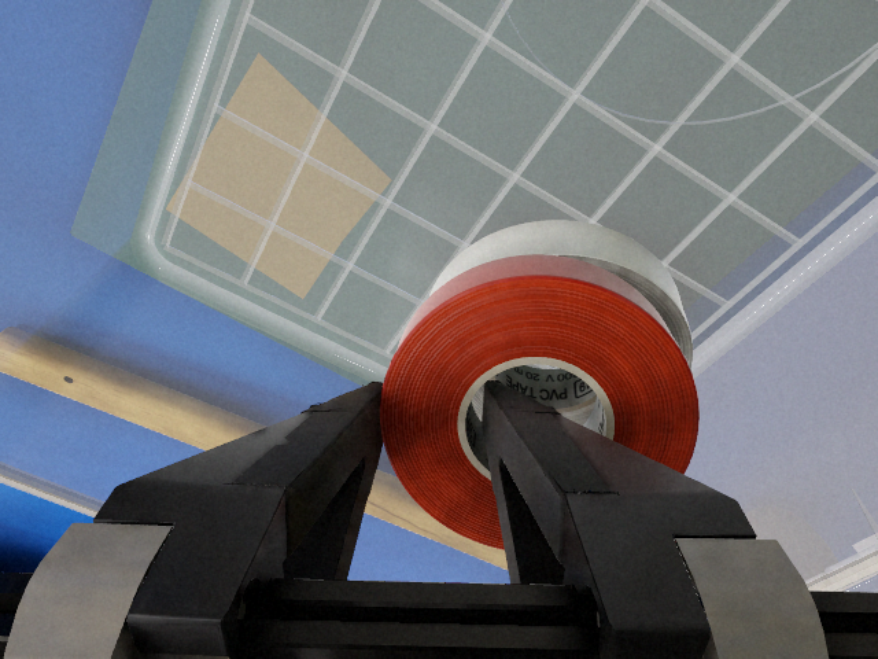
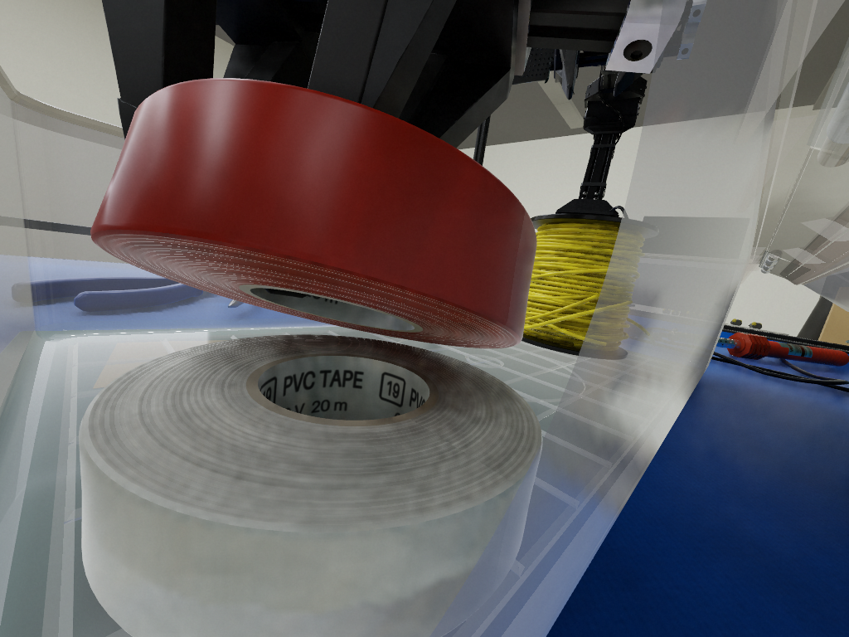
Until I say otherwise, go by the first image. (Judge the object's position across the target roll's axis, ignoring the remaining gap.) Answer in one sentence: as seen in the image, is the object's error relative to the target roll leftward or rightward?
Its error is leftward.

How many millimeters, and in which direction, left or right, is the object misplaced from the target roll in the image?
5.2 mm, left

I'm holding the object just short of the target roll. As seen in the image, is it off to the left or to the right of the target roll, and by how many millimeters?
To the left, 5.2 mm

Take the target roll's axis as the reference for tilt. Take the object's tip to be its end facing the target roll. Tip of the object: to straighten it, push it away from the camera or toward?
Toward

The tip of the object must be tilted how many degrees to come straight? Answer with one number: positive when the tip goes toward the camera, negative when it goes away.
+18°

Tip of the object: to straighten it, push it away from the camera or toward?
Toward

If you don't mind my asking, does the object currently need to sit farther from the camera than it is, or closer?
farther

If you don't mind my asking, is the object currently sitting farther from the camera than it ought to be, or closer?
closer

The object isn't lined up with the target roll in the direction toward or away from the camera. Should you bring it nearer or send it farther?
Farther
